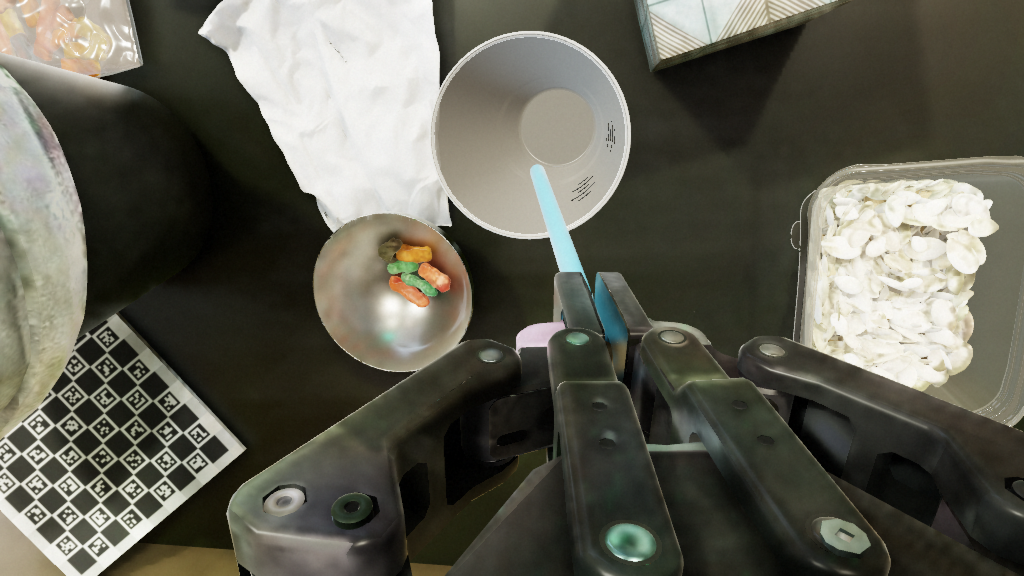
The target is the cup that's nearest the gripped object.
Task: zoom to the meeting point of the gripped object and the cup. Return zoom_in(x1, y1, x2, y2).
zoom_in(350, 0, 740, 390)
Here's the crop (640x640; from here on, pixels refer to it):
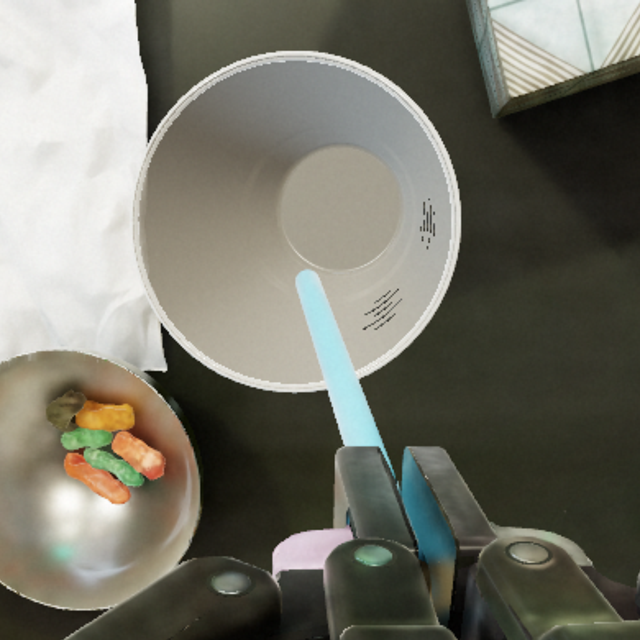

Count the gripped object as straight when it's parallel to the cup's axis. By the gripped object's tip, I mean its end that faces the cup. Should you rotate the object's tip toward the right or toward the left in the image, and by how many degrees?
Toward the right, 12°

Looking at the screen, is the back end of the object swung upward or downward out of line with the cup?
downward

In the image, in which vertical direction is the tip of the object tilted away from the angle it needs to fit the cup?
Up

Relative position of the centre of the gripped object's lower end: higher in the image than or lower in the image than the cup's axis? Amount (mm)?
lower, 14 mm

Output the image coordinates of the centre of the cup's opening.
(290, 229)

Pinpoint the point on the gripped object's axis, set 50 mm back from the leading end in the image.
(326, 336)

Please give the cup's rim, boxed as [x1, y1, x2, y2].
[136, 59, 452, 385]

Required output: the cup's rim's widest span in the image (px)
327 px

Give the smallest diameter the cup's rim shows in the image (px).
315 px

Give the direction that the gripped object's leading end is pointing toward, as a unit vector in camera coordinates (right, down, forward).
[-0.06, -0.45, 0.89]

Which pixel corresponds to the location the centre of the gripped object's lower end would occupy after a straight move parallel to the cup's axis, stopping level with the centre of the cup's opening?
(308, 279)
